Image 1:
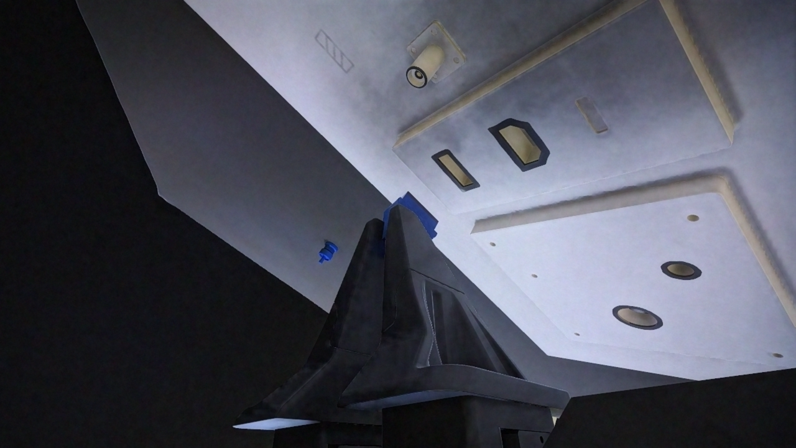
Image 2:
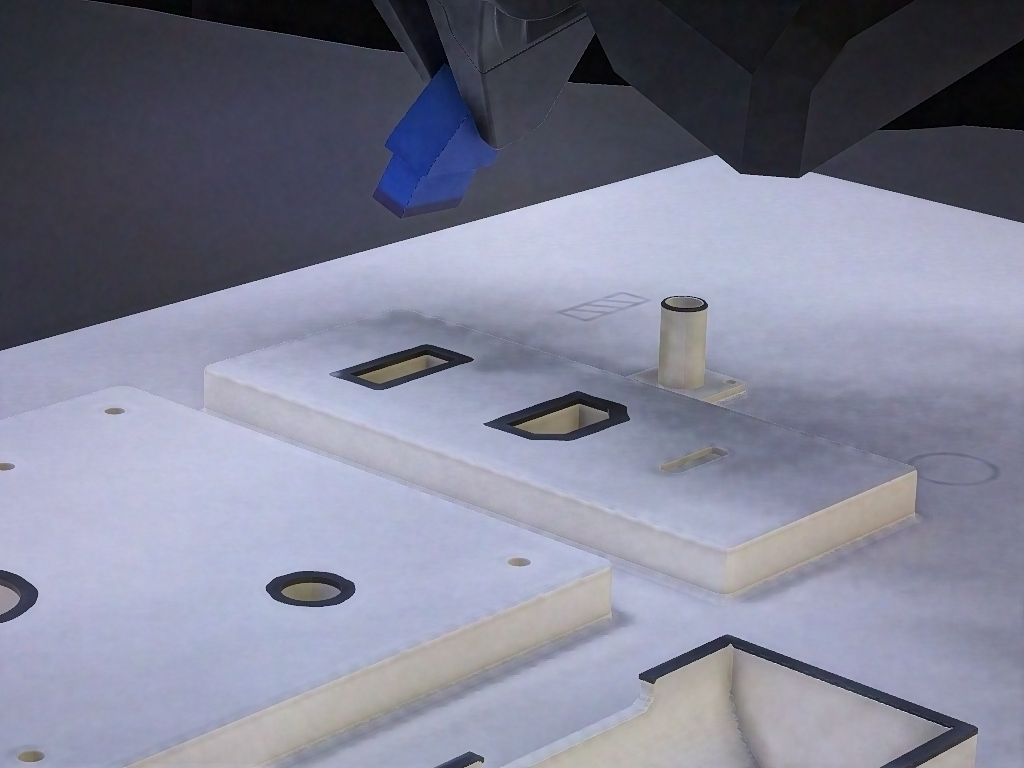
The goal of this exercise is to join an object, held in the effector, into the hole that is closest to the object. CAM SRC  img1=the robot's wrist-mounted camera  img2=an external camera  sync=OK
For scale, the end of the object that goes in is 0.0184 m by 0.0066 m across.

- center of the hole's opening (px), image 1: [455, 171]
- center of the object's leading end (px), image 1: [418, 210]
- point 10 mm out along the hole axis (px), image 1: [446, 186]
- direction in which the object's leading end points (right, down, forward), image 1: [0.35, -0.50, 0.79]
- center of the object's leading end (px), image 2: [415, 202]
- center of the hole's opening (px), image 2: [403, 366]
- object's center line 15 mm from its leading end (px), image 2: [452, 129]
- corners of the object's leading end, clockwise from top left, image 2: [371, 197], [430, 186], [457, 207], [400, 218]
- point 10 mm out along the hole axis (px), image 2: [404, 311]
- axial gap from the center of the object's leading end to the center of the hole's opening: 28 mm
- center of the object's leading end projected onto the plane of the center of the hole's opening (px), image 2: [413, 358]
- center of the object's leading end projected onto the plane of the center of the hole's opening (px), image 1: [446, 165]
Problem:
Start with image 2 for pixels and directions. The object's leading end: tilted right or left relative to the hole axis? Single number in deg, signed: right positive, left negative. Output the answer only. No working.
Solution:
-24
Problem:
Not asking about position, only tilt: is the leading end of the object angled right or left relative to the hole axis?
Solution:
left
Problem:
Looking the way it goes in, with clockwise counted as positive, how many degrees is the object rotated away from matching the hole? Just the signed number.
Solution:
-10
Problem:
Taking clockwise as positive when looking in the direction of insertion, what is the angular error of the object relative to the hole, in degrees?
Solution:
-10°
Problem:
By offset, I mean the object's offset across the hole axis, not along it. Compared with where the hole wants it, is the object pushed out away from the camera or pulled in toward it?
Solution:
Pushed out
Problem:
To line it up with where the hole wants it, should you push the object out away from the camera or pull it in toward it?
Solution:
Pull in
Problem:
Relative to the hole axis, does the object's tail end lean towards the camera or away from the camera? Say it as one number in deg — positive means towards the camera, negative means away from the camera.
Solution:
9
